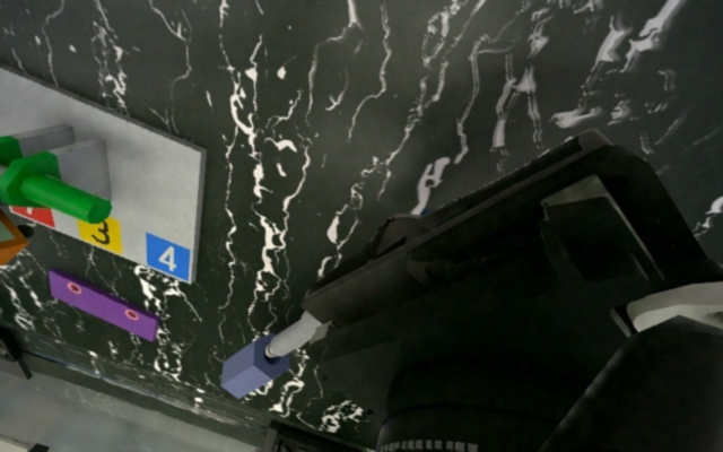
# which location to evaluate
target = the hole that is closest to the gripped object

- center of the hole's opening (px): (272, 354)
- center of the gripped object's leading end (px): (269, 352)
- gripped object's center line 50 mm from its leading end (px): (307, 328)
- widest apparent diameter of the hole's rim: 20 px
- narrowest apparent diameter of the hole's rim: 17 px
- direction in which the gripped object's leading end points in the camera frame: [-0.69, 0.54, 0.48]
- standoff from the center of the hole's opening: 1.8 cm
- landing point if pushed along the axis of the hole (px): (257, 359)
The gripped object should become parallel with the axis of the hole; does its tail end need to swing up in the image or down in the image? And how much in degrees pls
up, 0.2°
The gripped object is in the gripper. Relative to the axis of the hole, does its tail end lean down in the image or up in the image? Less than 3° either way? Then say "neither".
neither
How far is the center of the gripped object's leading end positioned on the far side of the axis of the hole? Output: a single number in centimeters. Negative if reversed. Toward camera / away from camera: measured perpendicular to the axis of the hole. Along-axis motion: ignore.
-1.4
